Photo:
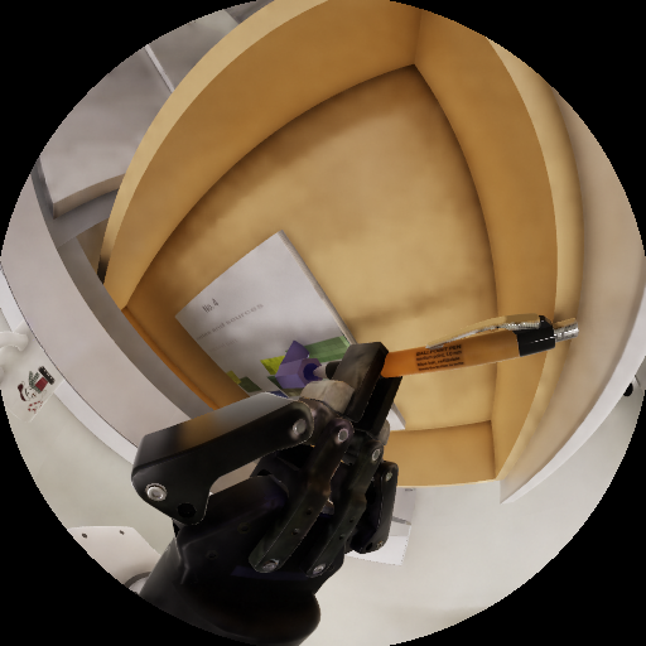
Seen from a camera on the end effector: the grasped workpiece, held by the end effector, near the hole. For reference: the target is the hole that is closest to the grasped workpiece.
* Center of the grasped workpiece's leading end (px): (315, 372)
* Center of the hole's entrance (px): (311, 372)
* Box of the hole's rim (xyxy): [303, 363, 319, 381]
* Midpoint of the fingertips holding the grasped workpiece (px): (378, 357)
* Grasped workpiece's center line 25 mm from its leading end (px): (342, 370)
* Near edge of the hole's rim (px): (303, 373)
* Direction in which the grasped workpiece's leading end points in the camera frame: [-0.64, 0.22, 0.74]
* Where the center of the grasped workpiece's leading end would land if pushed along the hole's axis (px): (308, 373)

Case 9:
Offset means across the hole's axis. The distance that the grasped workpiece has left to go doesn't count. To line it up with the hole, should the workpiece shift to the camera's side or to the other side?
the other side

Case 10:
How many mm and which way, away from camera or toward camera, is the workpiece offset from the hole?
2.8 mm toward the camera.

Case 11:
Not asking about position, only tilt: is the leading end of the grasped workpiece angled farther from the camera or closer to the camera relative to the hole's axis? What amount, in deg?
7° closer

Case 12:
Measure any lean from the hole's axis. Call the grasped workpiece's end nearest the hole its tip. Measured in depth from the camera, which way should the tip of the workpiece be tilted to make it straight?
Away from the camera

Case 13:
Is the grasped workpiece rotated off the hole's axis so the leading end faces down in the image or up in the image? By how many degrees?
2° up

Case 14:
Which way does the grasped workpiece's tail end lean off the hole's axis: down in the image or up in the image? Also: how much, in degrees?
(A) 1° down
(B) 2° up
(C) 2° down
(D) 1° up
C
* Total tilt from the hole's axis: 8°
